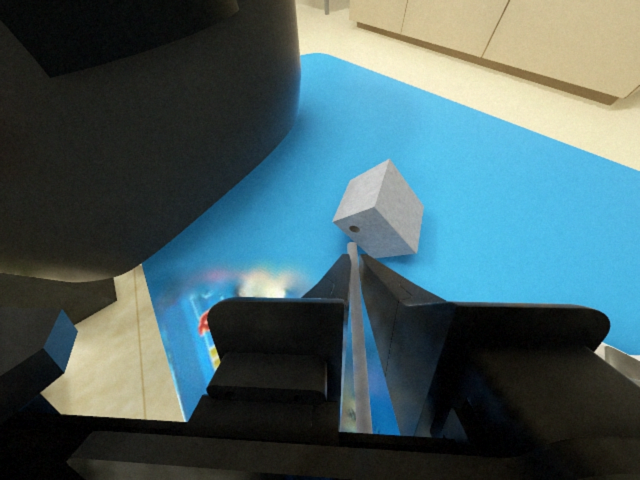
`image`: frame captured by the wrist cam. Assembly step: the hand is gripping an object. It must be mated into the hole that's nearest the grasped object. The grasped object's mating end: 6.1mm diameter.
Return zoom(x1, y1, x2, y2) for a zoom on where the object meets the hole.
zoom(300, 190, 400, 290)
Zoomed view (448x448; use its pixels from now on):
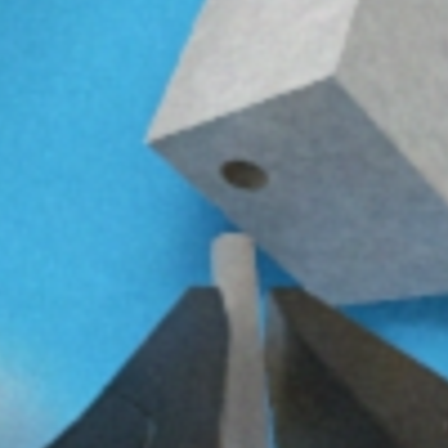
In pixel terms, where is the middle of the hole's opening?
(244, 175)
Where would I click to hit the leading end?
(232, 242)
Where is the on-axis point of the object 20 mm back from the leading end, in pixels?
(241, 371)
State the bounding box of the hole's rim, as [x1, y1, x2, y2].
[220, 159, 268, 190]
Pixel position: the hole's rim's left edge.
(220, 167)
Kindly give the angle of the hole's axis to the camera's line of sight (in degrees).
55 degrees
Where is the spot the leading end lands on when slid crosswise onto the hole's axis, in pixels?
(226, 225)
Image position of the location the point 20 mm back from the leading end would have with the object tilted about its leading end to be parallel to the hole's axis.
(189, 366)
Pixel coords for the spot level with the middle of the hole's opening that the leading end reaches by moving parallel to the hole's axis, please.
(249, 193)
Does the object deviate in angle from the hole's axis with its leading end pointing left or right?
Left
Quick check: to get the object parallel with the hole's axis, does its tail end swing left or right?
Left
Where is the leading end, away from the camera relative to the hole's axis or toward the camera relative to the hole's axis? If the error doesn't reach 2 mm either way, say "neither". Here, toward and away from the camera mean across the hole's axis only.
Away
